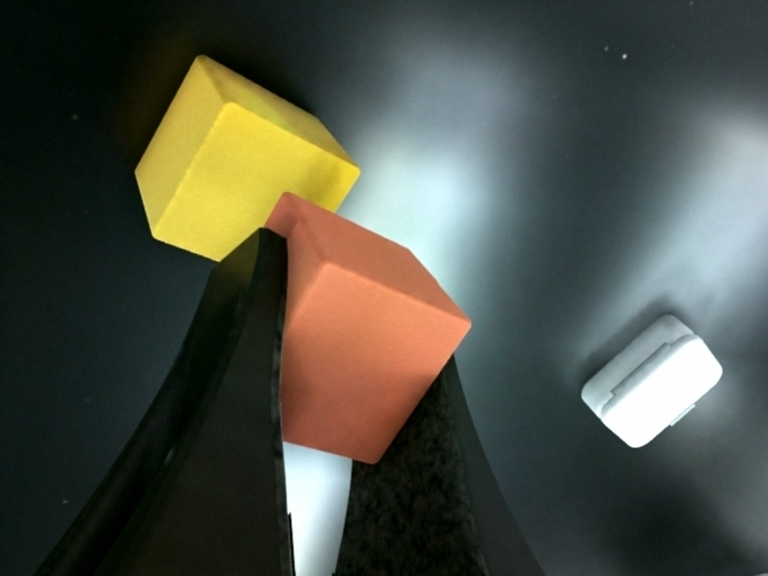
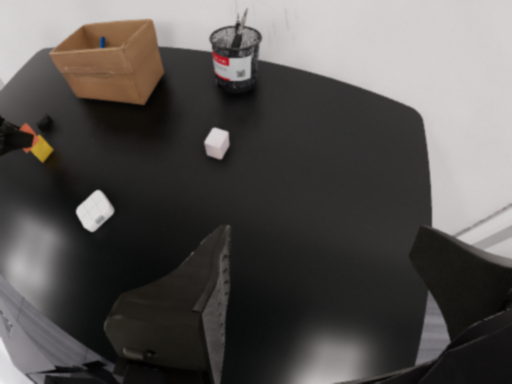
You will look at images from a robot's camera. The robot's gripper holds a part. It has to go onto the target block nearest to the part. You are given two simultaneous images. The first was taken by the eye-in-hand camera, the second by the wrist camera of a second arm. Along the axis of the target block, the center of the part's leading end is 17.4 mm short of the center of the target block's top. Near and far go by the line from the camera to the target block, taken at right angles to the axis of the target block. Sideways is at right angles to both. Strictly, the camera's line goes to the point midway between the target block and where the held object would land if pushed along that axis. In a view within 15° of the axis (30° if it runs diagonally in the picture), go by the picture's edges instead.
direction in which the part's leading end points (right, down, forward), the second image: [0.01, 0.53, 0.85]
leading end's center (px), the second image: [30, 143]
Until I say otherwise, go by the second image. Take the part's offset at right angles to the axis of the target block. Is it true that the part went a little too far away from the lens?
No
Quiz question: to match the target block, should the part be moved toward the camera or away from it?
Away from it
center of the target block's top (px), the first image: [260, 202]
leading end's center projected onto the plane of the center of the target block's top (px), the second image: [36, 149]
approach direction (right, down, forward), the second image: [-0.04, 0.44, 0.89]
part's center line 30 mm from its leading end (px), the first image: [354, 367]
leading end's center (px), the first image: [310, 288]
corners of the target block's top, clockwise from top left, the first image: [227, 97], [364, 169], [287, 287], [148, 237]
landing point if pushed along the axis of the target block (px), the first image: [287, 247]
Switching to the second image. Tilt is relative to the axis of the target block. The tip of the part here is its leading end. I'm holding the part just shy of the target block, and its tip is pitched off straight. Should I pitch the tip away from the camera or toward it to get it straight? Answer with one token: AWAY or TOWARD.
AWAY
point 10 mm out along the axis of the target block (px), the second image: [33, 140]
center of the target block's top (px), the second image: [36, 143]
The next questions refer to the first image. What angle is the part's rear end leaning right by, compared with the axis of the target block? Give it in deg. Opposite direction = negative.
0
